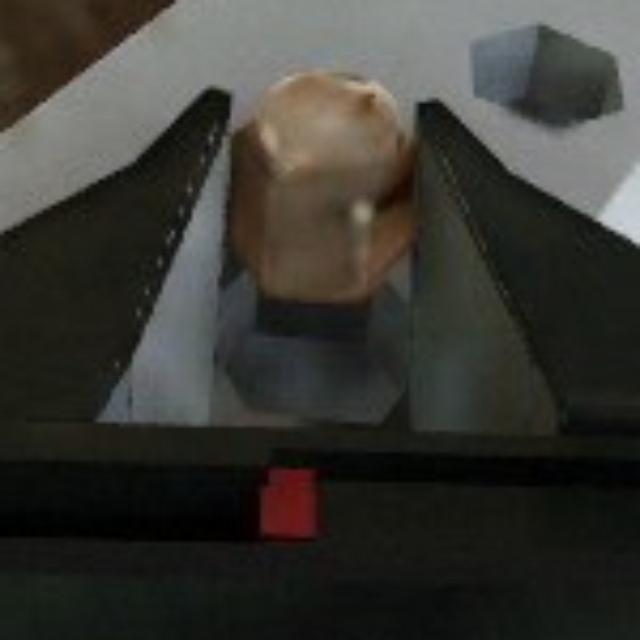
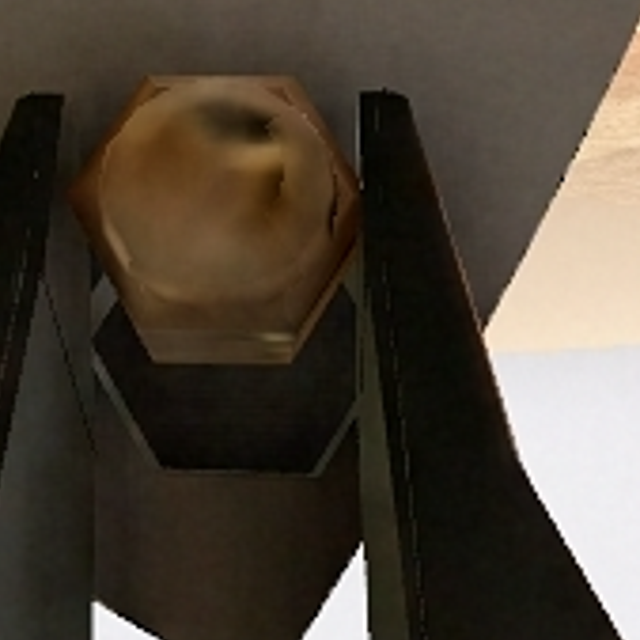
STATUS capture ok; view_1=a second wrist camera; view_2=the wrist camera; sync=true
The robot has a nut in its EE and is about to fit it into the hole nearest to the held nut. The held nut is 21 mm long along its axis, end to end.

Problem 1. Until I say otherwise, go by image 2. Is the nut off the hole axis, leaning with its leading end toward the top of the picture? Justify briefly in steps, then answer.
Leading end at [225, 254]
20 mm back along its center line: [212, 174]
If it were straight, that would be at [219, 198]
The difference has a component of 24.3 px toward the top of the picture
At about 16.73 px/mm, that's 24.3 / 16.73 = 1.5 mm
Its back end leans asin(1.5 / 20) = 4° that way, so its leading end points toward the bottom of the picture
Answer: No
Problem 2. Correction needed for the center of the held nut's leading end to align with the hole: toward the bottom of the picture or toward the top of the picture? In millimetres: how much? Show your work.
Leading end at [225, 254], hole at [235, 333]
Gap along the axis ≈ 6.5 mm
Pushed straight in, it lands at [226, 267]
Its miss has a component of 65.8 px toward the top of the picture
Scale that way ≈ 12.59 px/mm
Offset = 65.8 / 12.59 = 5.2 mm
Answer: 5.2 mm down
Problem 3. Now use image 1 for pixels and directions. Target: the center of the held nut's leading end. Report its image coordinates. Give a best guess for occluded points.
[316, 253]
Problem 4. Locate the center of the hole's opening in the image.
[316, 334]
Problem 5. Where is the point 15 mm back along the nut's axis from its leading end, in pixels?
[328, 136]
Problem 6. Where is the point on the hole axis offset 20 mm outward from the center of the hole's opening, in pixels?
[336, 191]
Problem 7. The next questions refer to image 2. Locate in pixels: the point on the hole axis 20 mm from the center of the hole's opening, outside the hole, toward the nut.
[233, 301]
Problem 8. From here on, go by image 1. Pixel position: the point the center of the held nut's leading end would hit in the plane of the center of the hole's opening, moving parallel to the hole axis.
[310, 297]
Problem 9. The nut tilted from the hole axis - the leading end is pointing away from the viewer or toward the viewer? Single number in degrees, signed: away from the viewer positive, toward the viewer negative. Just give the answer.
-4
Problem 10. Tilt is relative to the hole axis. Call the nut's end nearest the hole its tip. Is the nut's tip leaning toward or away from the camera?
It's leaning toward the camera.
